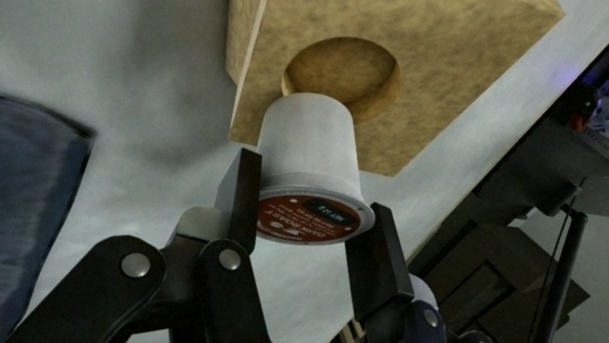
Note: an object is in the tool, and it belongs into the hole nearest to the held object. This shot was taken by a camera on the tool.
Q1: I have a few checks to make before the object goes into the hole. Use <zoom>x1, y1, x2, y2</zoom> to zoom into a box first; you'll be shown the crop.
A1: <zoom>190, 0, 490, 300</zoom>
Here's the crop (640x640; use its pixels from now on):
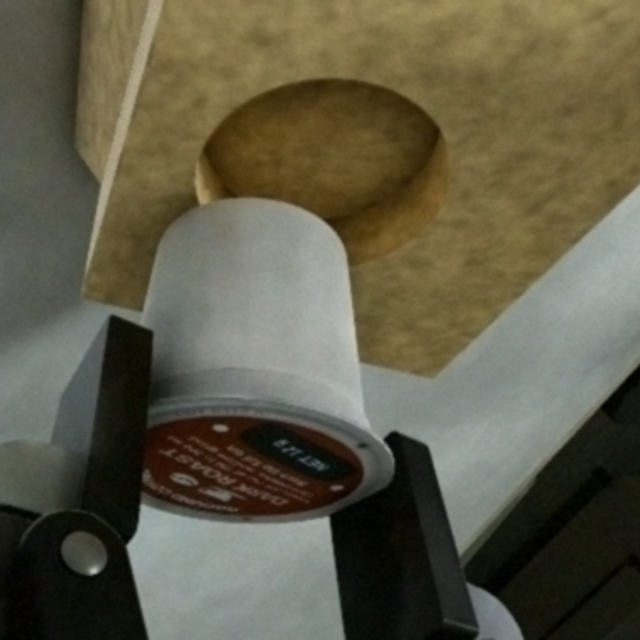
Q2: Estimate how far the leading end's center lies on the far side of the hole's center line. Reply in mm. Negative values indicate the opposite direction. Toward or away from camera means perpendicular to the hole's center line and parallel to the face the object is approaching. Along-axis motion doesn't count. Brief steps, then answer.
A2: Leading end at [252, 261], hole at [321, 187]
Gap along the axis ≈ 1.6 mm
Pushed straight in, it lands at [252, 255]
Its miss has a component of 66.2 px away from the camera
Scale that way ≈ 3.78 px/mm
Offset = 66.2 / 3.78 = 17.5 mm
So: 17.5
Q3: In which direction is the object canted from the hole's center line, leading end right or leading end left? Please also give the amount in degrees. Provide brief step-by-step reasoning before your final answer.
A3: Leading end at [252, 261]
30 mm back along its center line: [244, 394]
If it were straight, that would be at [248, 391]
The difference has a component of 4.7 px left
At about 5.7 px/mm, that's 4.7 / 5.7 = 0.8 mm
Its rear end leans asin(0.8 / 30) = 2° that way, so its leading end points right
So: 2° right
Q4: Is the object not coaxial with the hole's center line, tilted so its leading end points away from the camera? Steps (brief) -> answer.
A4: If it were straight, the object would be seen about 49° from end-on
It's seen about 51° from end-on
Its rear end leans 51 - 49 = 2° away from the camera, so its leading end points toward the camera
So: no
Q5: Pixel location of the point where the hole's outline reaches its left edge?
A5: [196, 189]
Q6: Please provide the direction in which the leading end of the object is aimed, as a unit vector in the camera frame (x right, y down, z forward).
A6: [0.05, -0.85, 0.52]
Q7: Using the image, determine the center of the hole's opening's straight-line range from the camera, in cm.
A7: 13.9 cm
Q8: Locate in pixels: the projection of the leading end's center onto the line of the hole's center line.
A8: [321, 194]
